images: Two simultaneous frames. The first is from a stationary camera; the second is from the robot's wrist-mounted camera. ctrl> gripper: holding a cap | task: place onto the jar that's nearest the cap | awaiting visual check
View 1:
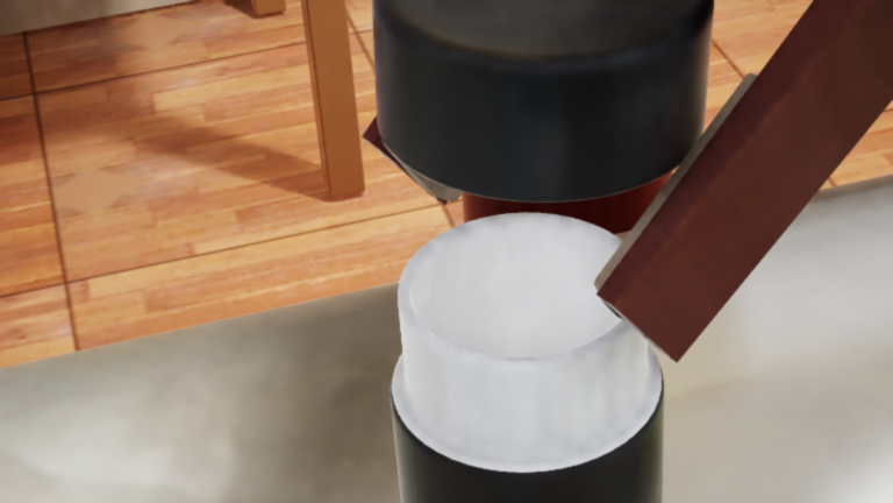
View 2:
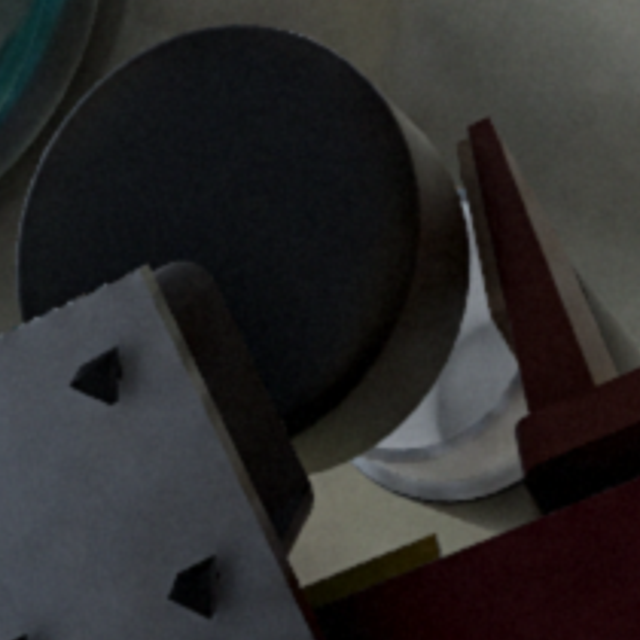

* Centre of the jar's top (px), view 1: [522, 282]
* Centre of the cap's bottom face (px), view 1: [539, 116]
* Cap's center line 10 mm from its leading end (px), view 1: [541, 58]
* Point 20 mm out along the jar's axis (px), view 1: [517, 183]
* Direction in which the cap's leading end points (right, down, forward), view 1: [0.01, 0.83, 0.56]
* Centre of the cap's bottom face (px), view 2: [279, 270]
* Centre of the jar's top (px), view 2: [400, 313]
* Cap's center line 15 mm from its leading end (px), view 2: [229, 242]
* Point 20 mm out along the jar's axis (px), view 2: [351, 277]
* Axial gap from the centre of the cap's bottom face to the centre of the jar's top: 34 mm
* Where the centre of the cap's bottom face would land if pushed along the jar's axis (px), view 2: [373, 332]
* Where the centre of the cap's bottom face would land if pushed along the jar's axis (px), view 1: [545, 292]
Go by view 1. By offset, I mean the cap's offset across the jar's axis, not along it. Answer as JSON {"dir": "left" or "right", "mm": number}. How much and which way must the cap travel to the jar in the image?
{"dir": "left", "mm": 4}
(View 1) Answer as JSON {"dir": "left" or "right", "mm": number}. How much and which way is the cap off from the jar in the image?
{"dir": "right", "mm": 4}
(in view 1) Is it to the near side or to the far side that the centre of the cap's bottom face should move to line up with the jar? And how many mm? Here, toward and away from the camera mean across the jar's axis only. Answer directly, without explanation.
3 mm to the far side
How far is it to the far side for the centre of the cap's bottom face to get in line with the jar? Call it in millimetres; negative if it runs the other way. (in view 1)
3
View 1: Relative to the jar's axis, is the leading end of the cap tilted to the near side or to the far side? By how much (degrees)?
2 deg to the near side
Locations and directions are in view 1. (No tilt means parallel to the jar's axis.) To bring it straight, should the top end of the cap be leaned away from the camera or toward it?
Lean it 2 degrees toward the camera.
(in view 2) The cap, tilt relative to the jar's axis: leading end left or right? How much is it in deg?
1 deg left
